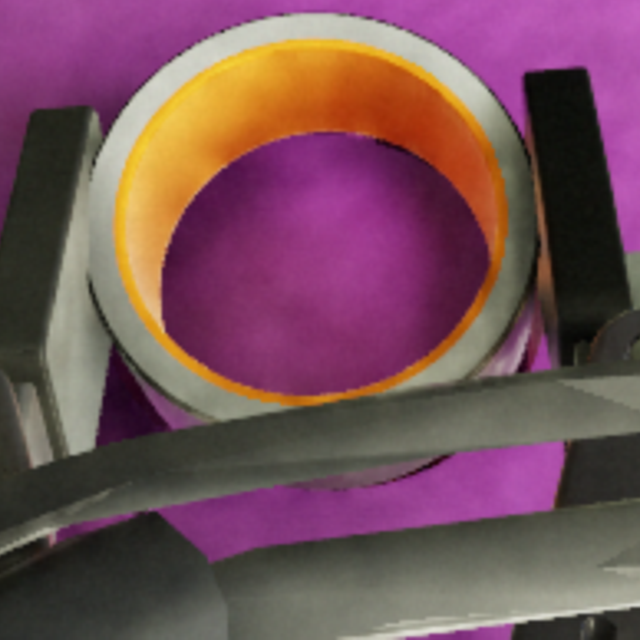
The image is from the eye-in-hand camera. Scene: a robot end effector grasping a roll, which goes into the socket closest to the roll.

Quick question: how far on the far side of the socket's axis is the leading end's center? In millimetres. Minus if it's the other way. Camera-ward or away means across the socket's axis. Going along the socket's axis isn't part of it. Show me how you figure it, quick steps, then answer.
Leading end at (326, 284), socket at (323, 270)
Gap along the axis ≈ 3.4 mm
Pushed straight in, it lands at (324, 296)
Its miss has a component of 25.2 px towards the camera
Scale that way ≈ 7.98 px/mm
Offset = 25.2 / 7.98 = 3.2 mm
So: -3.2

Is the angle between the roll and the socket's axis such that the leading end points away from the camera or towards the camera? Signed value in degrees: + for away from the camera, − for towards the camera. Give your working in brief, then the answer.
Leading end at (326, 284)
20 mm back along its center line: (319, 223)
If it were straight, that would be at (338, 203)
The difference has a component of 20.8 px towards the camera
At about 8.72 px/mm, that's 20.8 / 8.72 = 2.4 mm
Its back end leans asin(2.4 / 20) = 7° that way, so its leading end points away from the camera
So: 7

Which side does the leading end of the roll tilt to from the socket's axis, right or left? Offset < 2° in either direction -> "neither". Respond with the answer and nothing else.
right

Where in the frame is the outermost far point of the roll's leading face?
(350, 96)

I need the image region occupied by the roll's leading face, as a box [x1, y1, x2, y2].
[119, 97, 533, 491]

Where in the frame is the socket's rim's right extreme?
(548, 301)

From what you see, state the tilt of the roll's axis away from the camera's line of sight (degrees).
18°

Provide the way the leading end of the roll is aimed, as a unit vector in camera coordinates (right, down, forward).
[0.00, 0.44, 0.90]

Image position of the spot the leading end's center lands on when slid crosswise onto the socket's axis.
(325, 258)
